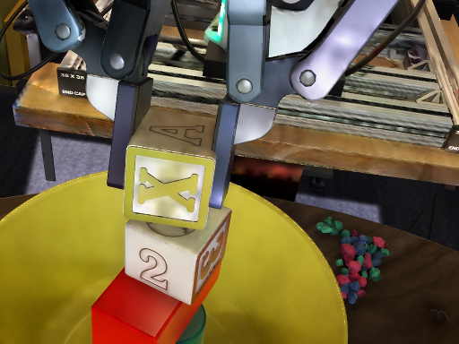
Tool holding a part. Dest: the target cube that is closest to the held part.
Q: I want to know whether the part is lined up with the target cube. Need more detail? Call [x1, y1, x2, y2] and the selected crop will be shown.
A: [70, 100, 270, 300]
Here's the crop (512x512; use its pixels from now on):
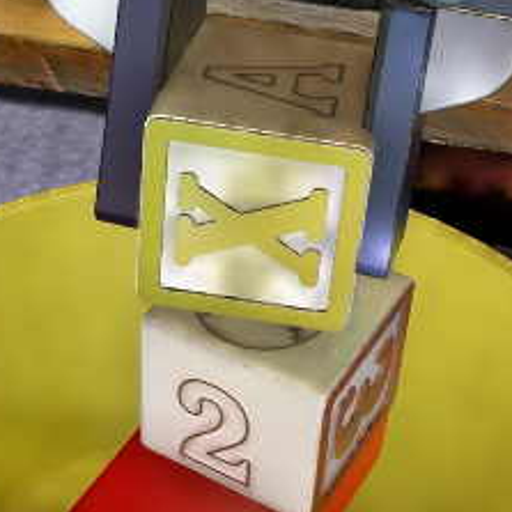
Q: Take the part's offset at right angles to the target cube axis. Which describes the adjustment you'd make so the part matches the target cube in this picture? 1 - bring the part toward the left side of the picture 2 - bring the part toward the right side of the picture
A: 2
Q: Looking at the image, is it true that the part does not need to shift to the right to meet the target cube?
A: No
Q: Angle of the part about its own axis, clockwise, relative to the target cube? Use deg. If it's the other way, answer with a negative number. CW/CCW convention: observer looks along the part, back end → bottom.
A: -21.6
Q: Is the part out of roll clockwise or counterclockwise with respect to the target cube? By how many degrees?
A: 21.6 degrees counterclockwise
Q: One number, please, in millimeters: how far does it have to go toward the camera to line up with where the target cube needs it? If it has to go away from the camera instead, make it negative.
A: +1.3 mm
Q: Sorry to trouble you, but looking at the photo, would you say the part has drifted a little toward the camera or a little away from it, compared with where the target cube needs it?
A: away
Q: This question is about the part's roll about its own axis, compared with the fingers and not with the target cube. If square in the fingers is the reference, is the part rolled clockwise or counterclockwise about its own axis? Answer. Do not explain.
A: Counterclockwise
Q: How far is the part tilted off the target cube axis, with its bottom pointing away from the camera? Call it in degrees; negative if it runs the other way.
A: -10.0
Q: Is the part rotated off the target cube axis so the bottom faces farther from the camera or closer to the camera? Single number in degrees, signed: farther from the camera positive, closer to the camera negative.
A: -10.0
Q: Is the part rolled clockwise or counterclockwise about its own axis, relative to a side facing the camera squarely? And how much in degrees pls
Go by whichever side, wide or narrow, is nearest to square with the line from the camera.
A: 4.4 degrees clockwise
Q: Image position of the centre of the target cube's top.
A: x=282, y=295
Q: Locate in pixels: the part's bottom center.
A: x=255, y=259
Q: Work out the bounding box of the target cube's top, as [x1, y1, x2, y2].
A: [138, 200, 418, 404]
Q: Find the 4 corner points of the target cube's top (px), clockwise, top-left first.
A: x=244, y=200, x=418, y=275, x=326, y=404, x=138, y=317
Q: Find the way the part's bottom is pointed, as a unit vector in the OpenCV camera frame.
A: [-0.14, 0.84, 0.52]
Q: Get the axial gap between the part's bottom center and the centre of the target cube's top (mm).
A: 5.9
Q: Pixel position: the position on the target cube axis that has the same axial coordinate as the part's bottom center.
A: x=285, y=267
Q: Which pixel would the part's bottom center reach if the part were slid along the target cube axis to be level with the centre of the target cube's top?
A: x=253, y=287
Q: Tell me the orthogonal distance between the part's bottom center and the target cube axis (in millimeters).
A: 4.5
